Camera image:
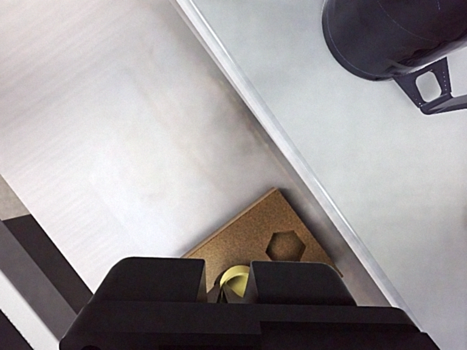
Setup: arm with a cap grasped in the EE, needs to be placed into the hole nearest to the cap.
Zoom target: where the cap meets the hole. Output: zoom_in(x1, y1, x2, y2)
zoom_in(190, 220, 310, 340)
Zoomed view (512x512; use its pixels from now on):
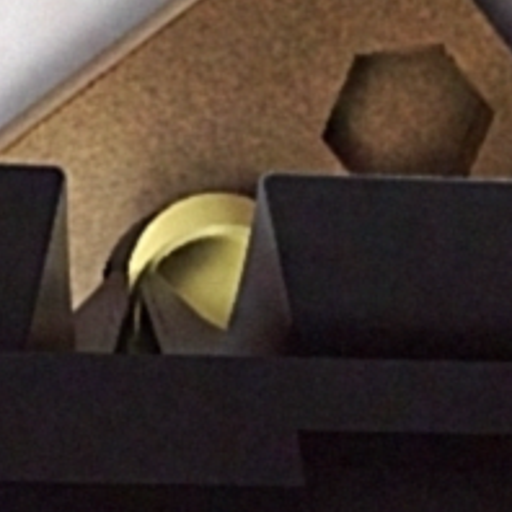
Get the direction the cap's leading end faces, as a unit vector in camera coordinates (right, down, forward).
[-0.03, 0.01, 1.00]
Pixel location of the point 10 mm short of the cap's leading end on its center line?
(221, 311)
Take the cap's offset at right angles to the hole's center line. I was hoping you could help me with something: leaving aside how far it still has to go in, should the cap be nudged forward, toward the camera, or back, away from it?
back
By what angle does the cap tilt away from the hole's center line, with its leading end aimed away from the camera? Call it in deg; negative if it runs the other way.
2
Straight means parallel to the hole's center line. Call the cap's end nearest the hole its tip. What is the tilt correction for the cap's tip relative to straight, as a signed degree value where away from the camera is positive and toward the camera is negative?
-2°
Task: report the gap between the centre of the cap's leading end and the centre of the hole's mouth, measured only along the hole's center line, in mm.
9.2
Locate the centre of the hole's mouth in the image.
(191, 291)
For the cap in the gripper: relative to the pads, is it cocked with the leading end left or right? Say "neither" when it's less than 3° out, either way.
neither
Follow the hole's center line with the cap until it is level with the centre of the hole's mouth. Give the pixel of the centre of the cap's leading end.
(213, 252)
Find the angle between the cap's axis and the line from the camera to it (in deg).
27
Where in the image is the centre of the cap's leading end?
(217, 280)
